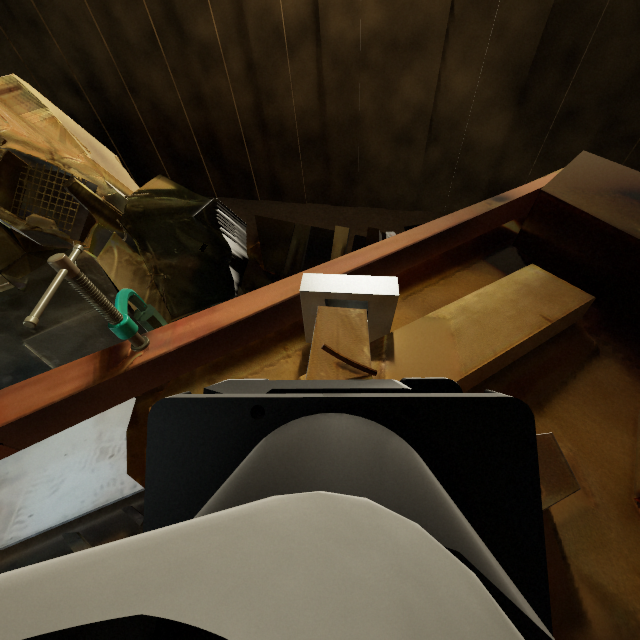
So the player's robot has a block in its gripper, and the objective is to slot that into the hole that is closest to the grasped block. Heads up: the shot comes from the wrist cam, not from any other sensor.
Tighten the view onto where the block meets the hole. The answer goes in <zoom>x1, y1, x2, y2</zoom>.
<zoom>230, 180, 470, 420</zoom>
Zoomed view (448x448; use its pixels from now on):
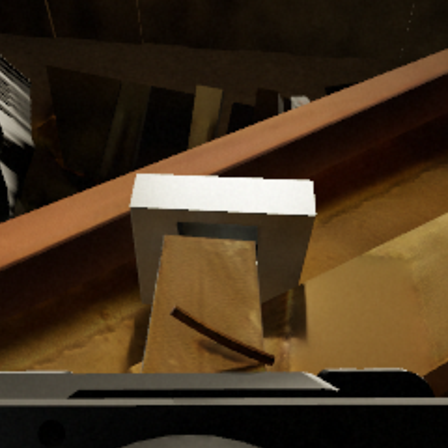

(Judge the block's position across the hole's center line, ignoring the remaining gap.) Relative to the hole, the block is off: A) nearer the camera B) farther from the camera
A

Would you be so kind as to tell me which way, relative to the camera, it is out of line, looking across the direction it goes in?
Toward the camera

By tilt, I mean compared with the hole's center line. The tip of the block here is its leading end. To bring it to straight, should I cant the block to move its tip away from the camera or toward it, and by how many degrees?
Tip toward the camera, 13.4°

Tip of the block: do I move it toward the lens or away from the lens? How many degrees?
Toward the lens, 13.4°

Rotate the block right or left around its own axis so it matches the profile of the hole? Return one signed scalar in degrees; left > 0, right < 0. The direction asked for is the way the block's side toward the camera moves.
1.6

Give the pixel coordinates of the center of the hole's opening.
(218, 243)

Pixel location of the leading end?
(210, 263)

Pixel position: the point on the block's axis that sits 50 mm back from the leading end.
(205, 335)

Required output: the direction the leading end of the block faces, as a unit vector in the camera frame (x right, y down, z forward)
[0.11, -0.59, 0.80]

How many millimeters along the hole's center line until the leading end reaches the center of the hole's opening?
37 mm

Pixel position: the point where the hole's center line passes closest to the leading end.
(215, 295)

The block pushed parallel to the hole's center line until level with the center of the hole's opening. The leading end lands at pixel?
(214, 210)
